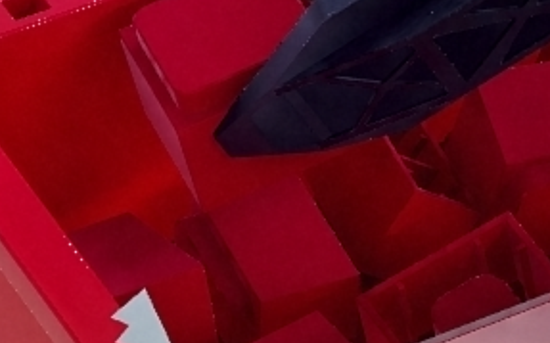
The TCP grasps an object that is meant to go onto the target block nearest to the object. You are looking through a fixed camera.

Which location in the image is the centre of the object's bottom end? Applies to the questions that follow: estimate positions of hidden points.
(256, 126)

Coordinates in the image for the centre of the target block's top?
(275, 230)

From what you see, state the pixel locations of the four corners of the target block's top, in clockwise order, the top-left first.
(190, 187), (290, 160), (361, 274), (259, 303)

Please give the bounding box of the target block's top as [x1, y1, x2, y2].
[190, 160, 361, 303]

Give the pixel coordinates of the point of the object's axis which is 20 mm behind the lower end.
(228, 38)

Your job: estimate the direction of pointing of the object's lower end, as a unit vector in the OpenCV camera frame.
[0.24, 0.74, 0.63]

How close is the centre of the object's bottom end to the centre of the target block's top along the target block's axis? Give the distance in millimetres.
24.9 mm

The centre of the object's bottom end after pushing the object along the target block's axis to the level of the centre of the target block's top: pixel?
(253, 232)

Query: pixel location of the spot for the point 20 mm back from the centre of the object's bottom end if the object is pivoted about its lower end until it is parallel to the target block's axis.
(258, 38)

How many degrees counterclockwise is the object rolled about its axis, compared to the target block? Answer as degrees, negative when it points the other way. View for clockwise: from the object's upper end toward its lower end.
-2.2

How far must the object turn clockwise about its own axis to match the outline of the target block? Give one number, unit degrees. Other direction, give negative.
-2.2

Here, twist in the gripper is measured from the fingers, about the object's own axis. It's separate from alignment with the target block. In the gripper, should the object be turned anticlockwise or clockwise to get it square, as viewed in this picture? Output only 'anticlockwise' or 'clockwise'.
clockwise

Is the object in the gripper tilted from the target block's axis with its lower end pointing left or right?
right
